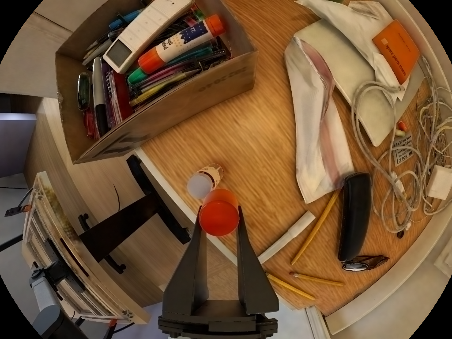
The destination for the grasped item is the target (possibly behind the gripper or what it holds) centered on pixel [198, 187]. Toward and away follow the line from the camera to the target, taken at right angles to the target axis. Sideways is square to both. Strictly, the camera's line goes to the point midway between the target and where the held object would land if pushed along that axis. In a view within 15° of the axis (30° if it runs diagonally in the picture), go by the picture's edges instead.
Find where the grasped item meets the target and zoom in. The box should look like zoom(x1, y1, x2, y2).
zoom(170, 130, 290, 250)
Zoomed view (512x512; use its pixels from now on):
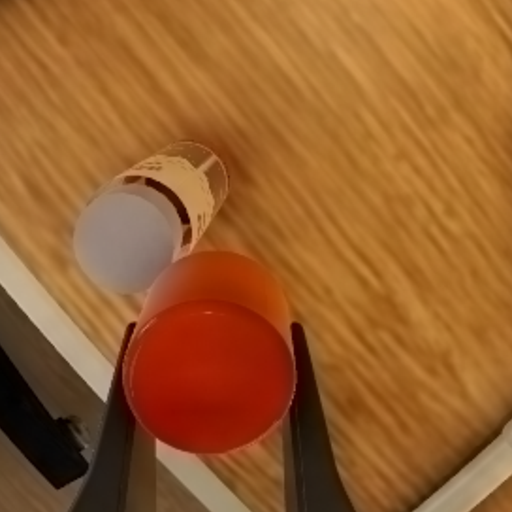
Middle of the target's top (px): x=122, y=244
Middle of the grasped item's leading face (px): x=215, y=319
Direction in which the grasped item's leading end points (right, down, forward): [-0.01, -0.17, 0.99]
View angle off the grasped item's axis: 21.4°
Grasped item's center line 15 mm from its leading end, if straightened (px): x=205, y=351
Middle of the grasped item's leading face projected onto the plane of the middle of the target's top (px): x=226, y=289
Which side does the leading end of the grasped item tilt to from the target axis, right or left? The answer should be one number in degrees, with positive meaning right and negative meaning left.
-5.1
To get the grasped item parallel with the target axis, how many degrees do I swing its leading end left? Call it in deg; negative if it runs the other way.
-5.1
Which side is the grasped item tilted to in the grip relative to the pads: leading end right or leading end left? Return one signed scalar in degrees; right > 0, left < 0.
-1.2
